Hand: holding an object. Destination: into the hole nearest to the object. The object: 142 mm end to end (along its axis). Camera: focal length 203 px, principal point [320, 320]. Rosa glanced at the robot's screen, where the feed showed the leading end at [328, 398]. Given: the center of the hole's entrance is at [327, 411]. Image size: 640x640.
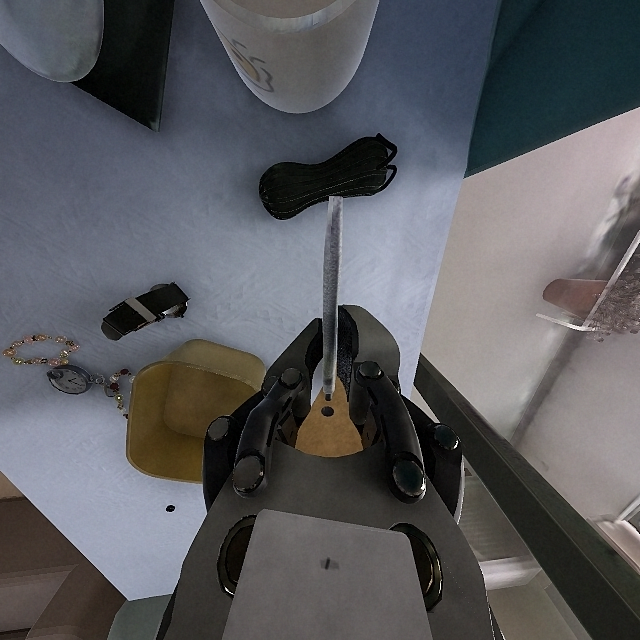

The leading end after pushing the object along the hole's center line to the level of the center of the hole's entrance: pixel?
[327, 407]
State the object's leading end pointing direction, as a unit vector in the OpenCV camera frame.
[0.00, 0.85, 0.52]
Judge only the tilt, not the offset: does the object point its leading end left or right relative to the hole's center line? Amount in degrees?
1° right
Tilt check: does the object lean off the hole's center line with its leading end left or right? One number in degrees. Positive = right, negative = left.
1
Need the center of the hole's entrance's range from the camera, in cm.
18.5 cm
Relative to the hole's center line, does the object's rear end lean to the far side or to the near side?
near side
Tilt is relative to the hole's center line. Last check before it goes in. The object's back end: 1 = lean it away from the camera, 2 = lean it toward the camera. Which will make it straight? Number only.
1
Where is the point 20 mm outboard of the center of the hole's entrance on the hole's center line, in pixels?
[329, 392]
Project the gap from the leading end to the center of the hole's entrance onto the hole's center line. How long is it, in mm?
10.7 mm
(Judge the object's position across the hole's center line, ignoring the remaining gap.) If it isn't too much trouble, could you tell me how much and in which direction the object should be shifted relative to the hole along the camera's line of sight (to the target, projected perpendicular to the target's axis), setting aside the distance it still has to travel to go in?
3.8 mm toward the camera
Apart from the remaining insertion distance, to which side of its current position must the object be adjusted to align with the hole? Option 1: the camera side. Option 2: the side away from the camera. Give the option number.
1
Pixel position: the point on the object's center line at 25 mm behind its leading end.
[329, 376]
